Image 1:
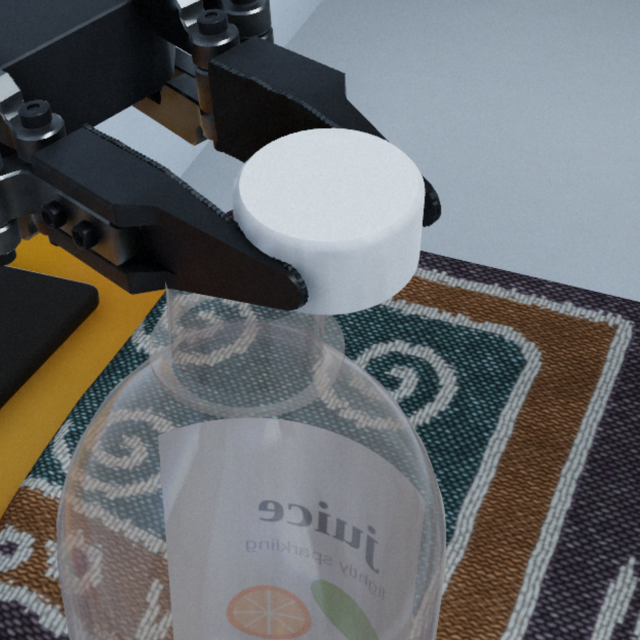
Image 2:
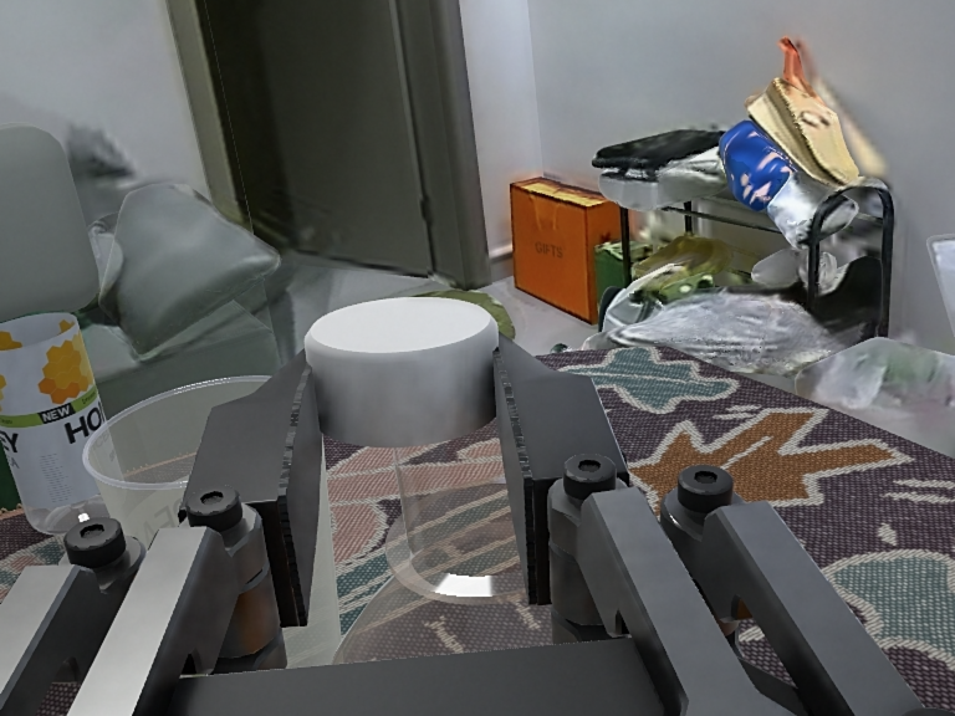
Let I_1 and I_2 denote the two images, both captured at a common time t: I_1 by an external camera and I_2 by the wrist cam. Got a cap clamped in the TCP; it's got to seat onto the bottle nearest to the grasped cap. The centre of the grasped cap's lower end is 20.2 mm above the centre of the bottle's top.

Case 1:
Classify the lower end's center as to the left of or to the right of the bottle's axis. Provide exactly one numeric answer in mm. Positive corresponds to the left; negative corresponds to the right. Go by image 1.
-14.7

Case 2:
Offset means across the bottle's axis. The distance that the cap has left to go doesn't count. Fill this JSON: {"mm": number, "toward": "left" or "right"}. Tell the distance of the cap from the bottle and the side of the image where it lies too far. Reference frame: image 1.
{"mm": 14.7, "toward": "right"}

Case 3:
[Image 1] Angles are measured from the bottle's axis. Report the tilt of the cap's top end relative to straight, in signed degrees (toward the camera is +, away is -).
+5°

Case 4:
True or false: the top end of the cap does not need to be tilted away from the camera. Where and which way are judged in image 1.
False

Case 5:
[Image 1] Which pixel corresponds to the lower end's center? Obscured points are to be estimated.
(326, 250)

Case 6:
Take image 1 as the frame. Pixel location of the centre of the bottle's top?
(245, 340)

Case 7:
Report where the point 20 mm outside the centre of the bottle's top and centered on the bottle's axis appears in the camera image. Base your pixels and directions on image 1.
(243, 256)

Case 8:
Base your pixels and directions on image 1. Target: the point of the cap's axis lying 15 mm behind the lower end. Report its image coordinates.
(327, 184)

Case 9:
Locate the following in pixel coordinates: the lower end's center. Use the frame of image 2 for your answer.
(407, 408)

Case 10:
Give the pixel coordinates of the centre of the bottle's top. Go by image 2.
(491, 526)

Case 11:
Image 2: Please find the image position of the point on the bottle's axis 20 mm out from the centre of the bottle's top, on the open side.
(478, 423)

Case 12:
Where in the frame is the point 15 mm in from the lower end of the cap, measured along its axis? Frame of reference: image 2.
(400, 325)

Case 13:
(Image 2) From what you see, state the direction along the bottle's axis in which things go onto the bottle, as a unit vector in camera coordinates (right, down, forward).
[0.11, 0.91, 0.39]

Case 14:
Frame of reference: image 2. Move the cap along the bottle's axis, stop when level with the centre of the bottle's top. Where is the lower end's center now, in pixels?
(423, 508)

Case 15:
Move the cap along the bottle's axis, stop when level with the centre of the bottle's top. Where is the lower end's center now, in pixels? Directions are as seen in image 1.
(323, 336)
